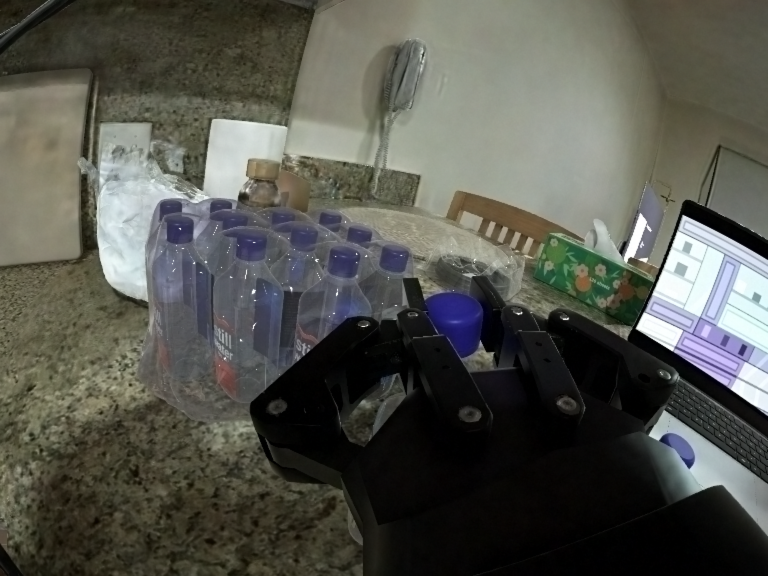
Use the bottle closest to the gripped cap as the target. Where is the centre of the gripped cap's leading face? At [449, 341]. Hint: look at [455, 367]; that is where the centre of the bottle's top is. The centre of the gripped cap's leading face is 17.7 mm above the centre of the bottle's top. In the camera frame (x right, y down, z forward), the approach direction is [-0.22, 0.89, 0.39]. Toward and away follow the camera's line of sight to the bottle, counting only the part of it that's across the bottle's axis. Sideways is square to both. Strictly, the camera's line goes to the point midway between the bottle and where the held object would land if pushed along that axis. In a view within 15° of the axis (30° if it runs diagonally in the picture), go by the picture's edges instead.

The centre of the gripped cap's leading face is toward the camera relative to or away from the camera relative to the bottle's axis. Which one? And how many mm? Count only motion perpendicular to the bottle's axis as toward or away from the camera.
7.7 mm toward

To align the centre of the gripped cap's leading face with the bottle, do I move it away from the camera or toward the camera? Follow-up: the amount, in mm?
7.7 mm away

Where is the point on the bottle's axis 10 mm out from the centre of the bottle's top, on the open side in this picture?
[462, 352]

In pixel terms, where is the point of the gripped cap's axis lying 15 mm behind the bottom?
[451, 314]

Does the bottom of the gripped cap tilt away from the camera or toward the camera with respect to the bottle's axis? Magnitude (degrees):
8.2° away

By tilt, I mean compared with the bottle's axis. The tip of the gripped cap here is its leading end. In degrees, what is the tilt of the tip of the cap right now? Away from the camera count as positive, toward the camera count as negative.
+8.2°

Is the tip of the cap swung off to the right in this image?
Yes.

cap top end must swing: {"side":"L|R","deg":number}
{"side":"R","deg":12.9}

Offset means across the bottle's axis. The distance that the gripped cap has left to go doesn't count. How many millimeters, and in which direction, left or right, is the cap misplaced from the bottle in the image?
7.9 mm, left

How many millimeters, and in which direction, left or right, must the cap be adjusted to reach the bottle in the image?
7.9 mm, right

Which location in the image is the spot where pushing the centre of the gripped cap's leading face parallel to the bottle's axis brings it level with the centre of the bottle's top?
[438, 369]

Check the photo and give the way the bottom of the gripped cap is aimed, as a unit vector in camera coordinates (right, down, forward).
[0.04, 0.90, 0.44]

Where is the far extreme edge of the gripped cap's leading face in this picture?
[455, 325]
